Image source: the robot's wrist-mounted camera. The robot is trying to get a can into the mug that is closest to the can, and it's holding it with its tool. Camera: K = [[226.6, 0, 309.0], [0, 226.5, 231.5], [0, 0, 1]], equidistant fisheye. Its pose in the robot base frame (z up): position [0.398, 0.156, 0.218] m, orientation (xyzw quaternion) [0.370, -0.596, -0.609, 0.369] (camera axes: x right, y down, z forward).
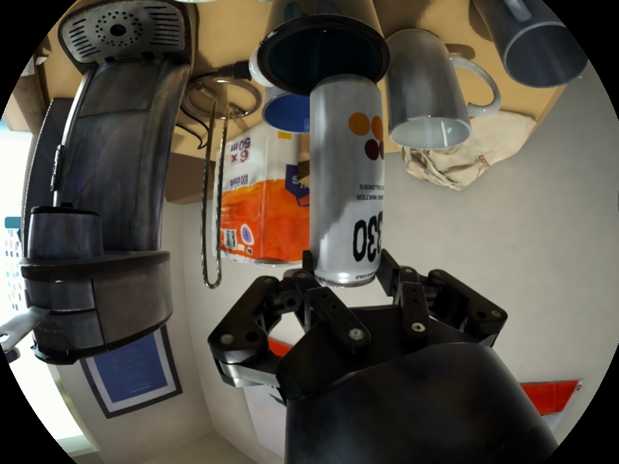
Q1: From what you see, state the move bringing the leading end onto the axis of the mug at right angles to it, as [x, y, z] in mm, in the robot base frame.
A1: [12.9, 12.7, 0.0]
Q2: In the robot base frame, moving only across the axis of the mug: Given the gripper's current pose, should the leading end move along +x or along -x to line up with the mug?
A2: +x
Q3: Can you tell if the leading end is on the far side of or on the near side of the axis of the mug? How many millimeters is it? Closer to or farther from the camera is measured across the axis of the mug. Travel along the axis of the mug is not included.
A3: far side, 8 mm
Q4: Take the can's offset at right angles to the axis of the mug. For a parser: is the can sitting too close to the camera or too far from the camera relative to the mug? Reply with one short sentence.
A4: It is too far from the camera.
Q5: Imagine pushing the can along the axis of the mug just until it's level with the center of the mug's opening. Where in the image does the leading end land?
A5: (344, 70)
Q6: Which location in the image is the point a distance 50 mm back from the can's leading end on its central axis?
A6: (348, 147)
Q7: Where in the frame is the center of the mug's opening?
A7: (323, 65)
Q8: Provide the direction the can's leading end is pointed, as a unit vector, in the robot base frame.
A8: [0.14, -0.05, -0.99]
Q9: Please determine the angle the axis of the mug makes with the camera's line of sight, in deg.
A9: 49°
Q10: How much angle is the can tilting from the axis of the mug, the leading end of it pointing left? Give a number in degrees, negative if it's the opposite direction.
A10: 0
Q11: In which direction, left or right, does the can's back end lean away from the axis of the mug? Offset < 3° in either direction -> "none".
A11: none
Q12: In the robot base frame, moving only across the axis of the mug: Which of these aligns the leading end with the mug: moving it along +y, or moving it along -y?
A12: +y
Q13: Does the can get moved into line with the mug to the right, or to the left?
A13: left
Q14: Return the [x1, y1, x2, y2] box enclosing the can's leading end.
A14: [315, 73, 375, 98]
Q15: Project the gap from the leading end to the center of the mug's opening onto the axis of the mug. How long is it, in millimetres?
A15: 18 mm
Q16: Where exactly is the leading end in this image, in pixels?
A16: (345, 87)
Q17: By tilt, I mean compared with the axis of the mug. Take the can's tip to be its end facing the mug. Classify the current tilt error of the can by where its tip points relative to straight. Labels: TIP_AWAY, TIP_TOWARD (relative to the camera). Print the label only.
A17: TIP_TOWARD
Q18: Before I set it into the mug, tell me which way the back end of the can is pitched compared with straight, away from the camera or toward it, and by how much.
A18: Away from the camera by 9°
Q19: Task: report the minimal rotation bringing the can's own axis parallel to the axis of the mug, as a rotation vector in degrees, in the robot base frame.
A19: [3, 8, 0]
